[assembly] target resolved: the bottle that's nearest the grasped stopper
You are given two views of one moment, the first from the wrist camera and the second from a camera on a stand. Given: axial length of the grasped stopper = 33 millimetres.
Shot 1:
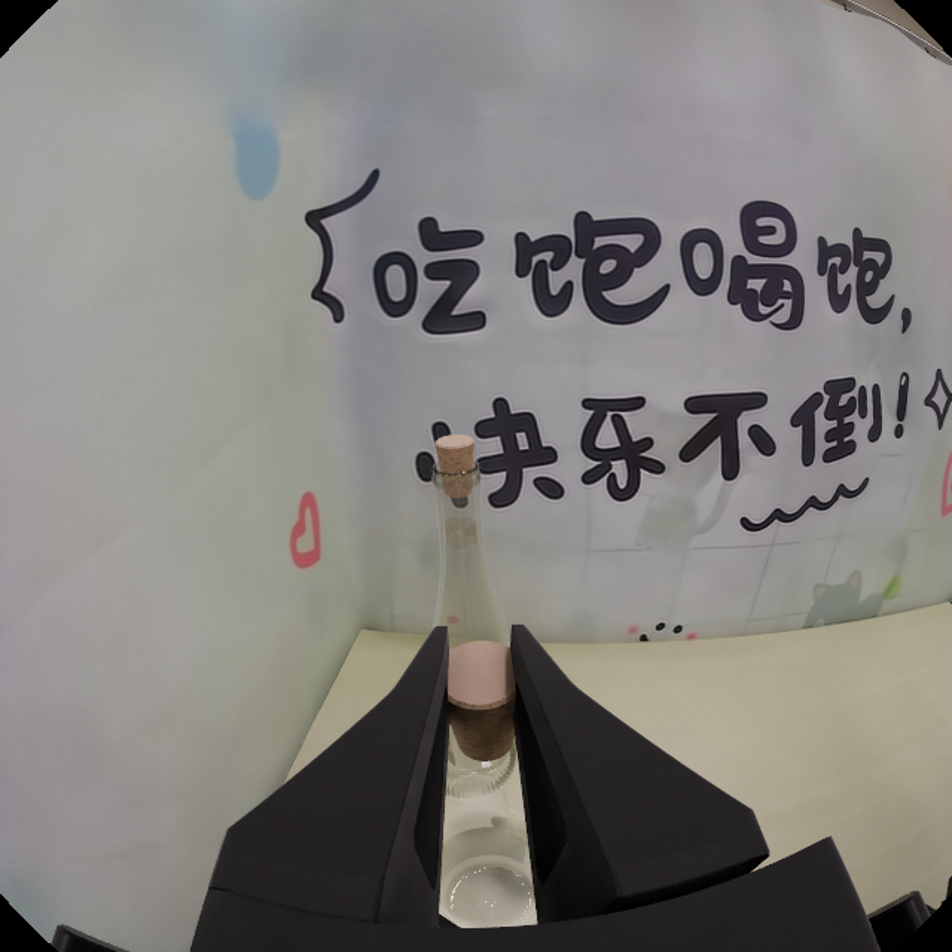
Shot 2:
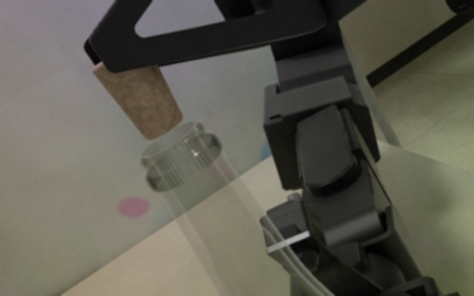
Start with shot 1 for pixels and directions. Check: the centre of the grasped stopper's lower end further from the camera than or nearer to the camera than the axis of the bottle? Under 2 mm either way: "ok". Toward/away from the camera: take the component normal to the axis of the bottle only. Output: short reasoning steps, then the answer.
Shot 1: leading end at [485, 739], bottle at [464, 738]
Shot 2: leading end at [165, 129], bottle at [168, 138]
Let g be the gap along the axis, d the offset away from shot 1's camera, and s the offset to the right in shot 1
s ≈ 6.3 mm
In shot 1 it looks -1.1 mm out along the axis: 0.53 g + 0.85 d - 0.04 s = -1.1
In shot 2 it looks 3.9 mm out along the axis: 0.98 g - 0.05 d + 0.2 s = 3.9
Solving: g = 2.6 mm, d = -2.6 mm
=> Nearer
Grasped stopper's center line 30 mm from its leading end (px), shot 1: [481, 679]
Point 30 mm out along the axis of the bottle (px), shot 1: [455, 679]
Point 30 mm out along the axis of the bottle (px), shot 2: [124, 70]
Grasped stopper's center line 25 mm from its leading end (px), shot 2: [129, 73]
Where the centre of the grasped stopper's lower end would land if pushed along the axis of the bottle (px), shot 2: [169, 134]
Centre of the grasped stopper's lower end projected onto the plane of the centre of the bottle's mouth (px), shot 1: [485, 743]
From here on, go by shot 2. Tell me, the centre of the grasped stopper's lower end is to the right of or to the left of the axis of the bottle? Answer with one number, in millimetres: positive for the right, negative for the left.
+0.9
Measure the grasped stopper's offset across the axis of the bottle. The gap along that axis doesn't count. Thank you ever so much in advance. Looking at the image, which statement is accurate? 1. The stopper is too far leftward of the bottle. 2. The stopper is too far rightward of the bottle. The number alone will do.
2
